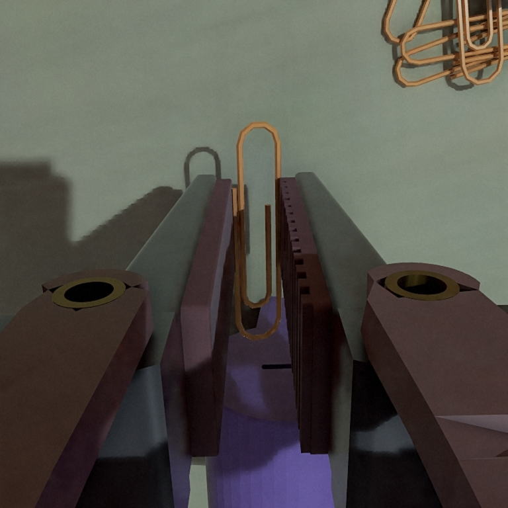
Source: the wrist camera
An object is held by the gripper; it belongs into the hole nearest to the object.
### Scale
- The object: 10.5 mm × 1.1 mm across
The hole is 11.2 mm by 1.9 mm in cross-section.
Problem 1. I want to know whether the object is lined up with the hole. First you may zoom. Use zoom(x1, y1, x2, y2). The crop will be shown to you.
zoom(100, 160, 390, 450)
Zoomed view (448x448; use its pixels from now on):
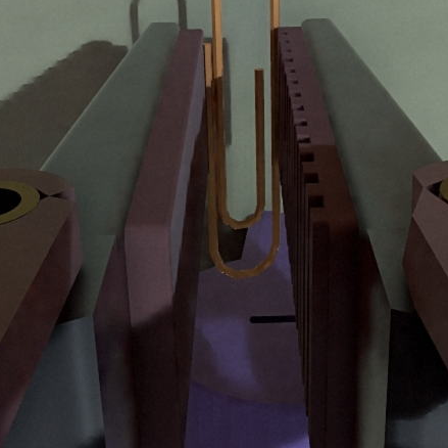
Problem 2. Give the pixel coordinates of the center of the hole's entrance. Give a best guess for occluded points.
(286, 318)
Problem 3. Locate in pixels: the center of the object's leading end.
(246, 277)
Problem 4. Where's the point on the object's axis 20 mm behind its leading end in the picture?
(243, 146)
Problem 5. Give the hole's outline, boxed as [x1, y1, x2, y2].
[248, 314, 325, 323]
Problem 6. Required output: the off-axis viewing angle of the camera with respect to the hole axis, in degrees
57
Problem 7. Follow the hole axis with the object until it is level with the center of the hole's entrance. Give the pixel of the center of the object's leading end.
(246, 325)
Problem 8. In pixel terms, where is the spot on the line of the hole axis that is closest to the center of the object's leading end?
(286, 271)
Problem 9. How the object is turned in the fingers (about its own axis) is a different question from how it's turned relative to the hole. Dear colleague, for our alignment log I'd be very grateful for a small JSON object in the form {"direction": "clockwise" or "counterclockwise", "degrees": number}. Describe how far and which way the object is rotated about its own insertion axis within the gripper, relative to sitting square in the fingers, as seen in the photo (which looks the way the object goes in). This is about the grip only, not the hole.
{"direction": "counterclockwise", "degrees": 15}
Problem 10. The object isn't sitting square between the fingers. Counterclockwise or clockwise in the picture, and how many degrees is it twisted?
Counterclockwise, 15°
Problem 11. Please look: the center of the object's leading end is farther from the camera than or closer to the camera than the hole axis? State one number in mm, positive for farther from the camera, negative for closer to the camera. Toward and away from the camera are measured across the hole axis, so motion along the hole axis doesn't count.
-1.7
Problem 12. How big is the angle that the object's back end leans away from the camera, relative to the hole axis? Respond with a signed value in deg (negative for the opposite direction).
1
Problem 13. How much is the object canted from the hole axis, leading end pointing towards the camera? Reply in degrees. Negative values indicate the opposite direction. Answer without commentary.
1
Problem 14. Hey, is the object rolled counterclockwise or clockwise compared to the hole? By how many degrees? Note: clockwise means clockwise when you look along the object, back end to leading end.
14° counterclockwise
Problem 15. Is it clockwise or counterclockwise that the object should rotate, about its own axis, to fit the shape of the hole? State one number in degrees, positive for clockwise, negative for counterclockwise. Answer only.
14
